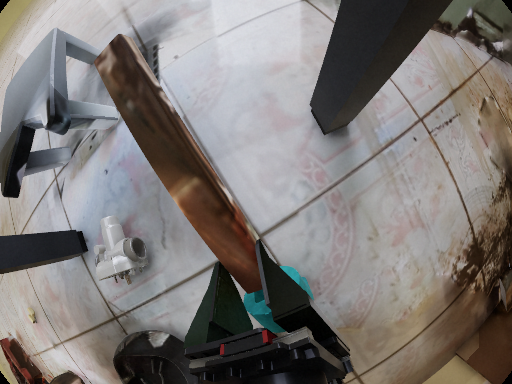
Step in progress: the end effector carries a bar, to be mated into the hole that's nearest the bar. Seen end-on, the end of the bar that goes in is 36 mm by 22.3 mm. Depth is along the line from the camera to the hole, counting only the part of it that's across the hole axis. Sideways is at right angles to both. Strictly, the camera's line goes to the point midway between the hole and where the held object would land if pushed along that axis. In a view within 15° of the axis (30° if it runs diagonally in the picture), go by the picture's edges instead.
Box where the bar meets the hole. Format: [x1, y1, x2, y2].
[140, 120, 330, 310]
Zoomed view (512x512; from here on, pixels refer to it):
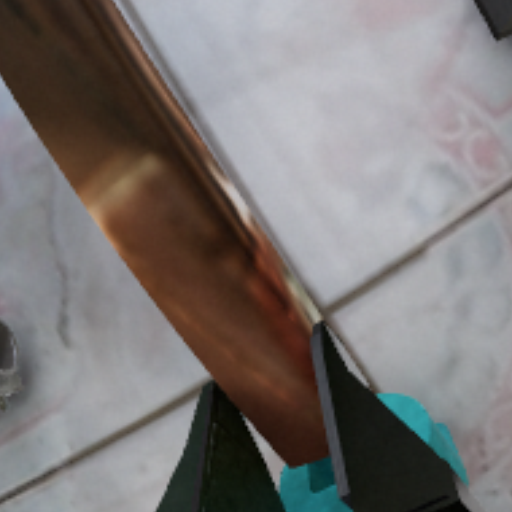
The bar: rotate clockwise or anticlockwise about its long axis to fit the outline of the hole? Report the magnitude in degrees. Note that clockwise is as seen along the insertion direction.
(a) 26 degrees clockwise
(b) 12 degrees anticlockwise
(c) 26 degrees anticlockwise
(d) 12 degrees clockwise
b
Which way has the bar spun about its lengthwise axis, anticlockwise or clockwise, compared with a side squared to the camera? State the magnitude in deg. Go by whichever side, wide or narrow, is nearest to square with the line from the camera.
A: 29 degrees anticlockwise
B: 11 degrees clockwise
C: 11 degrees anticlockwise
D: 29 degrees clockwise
D
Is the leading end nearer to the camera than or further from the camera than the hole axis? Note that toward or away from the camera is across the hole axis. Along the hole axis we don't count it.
Nearer
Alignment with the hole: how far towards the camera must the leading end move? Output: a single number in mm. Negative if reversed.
-7
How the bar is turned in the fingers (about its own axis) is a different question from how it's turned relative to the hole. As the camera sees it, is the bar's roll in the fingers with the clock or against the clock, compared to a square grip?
with the clock
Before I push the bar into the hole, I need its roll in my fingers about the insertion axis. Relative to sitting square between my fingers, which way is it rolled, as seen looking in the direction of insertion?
Clockwise
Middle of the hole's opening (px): (350, 454)
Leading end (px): (334, 433)
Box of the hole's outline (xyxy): [306, 413, 399, 495]
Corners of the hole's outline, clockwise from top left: (306, 457), (387, 413), (399, 449), (310, 495)
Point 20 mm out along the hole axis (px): (322, 420)
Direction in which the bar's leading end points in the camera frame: [0.52, 0.82, 0.25]
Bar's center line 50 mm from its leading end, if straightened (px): (252, 329)
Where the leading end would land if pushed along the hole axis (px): (358, 462)
